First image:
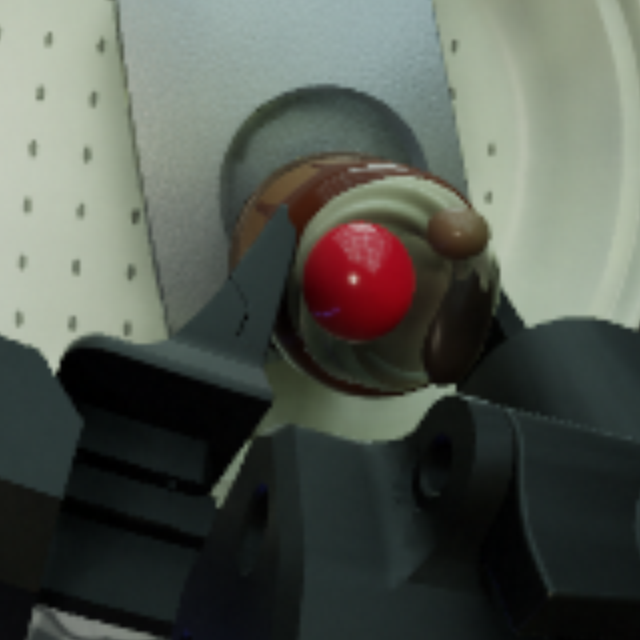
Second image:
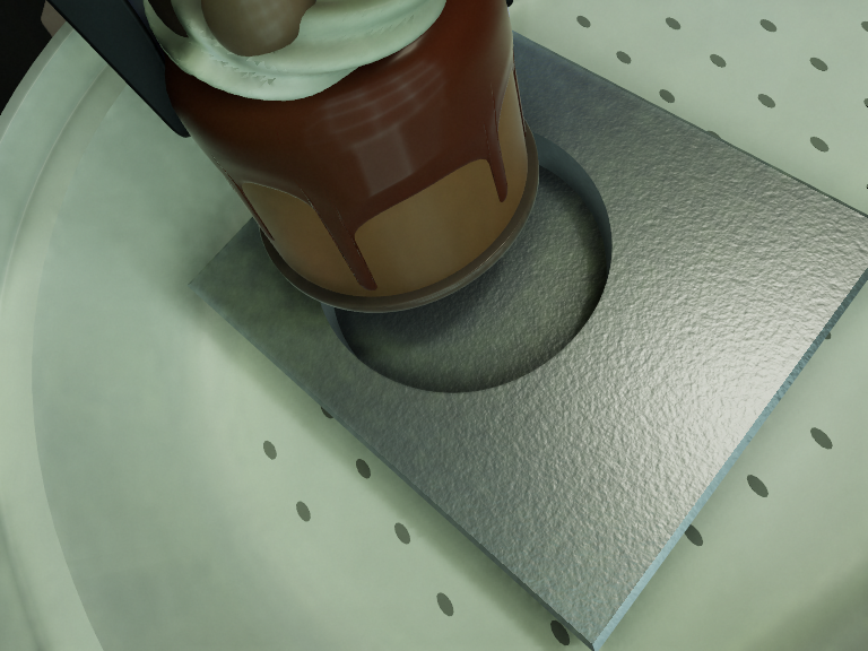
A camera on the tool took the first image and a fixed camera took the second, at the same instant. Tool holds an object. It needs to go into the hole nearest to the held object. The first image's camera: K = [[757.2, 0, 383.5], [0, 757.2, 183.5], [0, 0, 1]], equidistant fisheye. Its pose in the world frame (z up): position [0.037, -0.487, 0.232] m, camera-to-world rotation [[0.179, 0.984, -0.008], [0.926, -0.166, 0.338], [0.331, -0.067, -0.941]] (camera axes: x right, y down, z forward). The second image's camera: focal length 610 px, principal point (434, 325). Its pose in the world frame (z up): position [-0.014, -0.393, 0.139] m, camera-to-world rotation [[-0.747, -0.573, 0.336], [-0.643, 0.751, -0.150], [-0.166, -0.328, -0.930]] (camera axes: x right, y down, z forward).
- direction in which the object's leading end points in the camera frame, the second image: [0.19, 0.41, 0.89]
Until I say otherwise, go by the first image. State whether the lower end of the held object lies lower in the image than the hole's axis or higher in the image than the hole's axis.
lower
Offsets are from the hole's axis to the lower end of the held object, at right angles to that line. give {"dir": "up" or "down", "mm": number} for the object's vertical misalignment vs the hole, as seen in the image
{"dir": "down", "mm": 19}
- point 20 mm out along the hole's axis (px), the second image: (441, 196)
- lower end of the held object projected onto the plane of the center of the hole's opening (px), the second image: (398, 195)
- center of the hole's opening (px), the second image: (456, 245)
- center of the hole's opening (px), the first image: (329, 194)
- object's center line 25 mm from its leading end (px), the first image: (363, 271)
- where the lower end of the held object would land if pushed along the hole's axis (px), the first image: (335, 259)
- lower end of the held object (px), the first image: (338, 260)
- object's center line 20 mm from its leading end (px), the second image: (368, 121)
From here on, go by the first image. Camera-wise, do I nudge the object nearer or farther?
nearer
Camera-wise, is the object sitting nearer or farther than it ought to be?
farther
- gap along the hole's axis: 4 mm
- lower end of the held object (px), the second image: (394, 186)
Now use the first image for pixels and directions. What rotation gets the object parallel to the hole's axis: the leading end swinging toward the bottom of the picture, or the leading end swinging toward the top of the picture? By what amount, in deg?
5 degrees down
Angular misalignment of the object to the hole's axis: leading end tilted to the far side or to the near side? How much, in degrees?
2 degrees to the far side
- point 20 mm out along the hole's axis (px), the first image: (349, 190)
